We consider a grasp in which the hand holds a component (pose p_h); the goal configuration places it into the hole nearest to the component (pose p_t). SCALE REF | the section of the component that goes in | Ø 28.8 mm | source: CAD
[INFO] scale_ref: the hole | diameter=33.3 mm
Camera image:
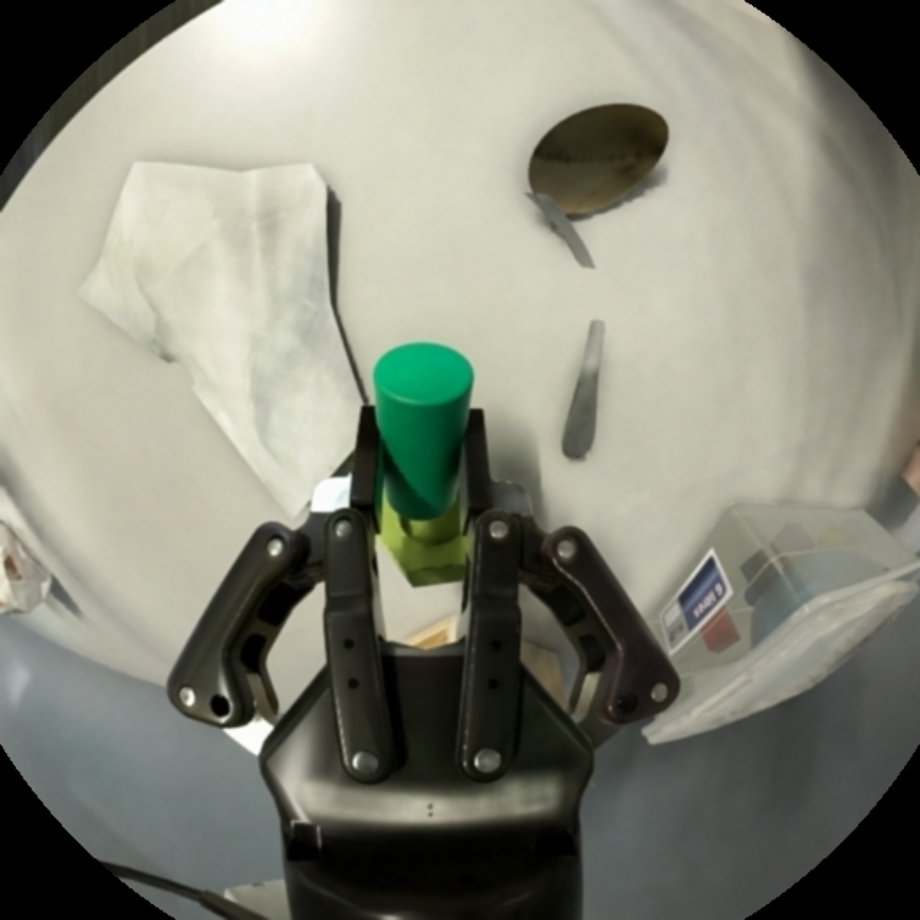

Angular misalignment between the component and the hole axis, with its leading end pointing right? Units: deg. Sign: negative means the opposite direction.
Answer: -6
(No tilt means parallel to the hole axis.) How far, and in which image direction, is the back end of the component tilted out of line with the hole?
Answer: 6° to the right
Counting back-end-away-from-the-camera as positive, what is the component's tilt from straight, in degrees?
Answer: 4 degrees
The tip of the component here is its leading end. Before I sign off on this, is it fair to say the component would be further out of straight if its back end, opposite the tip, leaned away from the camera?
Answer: Yes
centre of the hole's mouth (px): (433, 511)
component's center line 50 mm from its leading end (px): (422, 398)
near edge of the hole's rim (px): (439, 544)
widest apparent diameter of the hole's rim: 72 px
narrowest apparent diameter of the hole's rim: 65 px
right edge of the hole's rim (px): (469, 505)
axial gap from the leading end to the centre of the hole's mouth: 22 mm
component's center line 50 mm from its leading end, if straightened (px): (405, 408)
